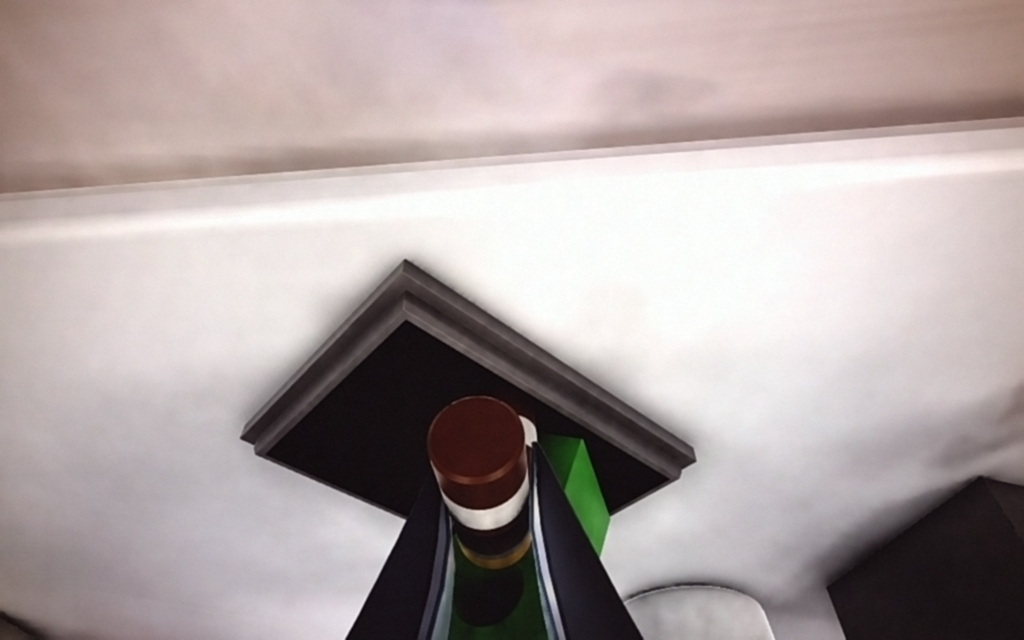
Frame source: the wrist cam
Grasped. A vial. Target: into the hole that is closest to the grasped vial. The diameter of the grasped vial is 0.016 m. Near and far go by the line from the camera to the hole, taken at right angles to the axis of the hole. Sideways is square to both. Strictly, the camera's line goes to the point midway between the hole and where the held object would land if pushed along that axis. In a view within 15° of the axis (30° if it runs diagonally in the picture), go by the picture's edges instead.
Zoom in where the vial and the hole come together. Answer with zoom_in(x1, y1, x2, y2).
zoom_in(400, 300, 740, 640)
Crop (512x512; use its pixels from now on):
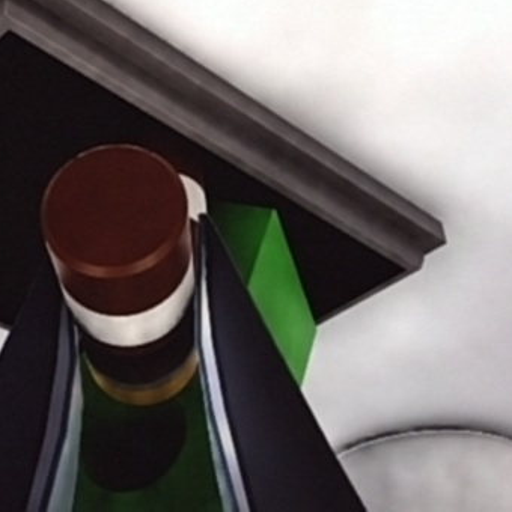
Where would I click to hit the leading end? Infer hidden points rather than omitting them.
[143, 348]
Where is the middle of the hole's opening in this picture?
[129, 430]
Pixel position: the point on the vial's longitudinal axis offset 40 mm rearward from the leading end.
[115, 215]
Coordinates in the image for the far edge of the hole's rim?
[103, 387]
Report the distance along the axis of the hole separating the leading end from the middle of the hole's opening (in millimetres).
23.1 mm
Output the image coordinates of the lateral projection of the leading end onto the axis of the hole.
[80, 358]
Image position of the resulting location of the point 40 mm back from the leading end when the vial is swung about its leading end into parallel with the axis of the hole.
[41, 172]
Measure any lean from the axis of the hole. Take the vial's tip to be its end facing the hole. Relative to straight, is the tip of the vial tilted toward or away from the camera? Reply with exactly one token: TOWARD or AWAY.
AWAY
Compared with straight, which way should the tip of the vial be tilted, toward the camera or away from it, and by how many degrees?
Toward the camera, 15°
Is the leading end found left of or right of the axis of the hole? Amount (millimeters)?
right, 8.2 mm
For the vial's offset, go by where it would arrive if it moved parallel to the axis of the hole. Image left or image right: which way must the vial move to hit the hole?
Image left
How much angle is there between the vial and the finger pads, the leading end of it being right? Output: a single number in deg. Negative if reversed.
1
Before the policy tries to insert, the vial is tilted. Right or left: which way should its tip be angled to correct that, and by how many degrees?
Right, 6 degrees
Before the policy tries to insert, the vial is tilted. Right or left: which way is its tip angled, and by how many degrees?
Left, 6 degrees
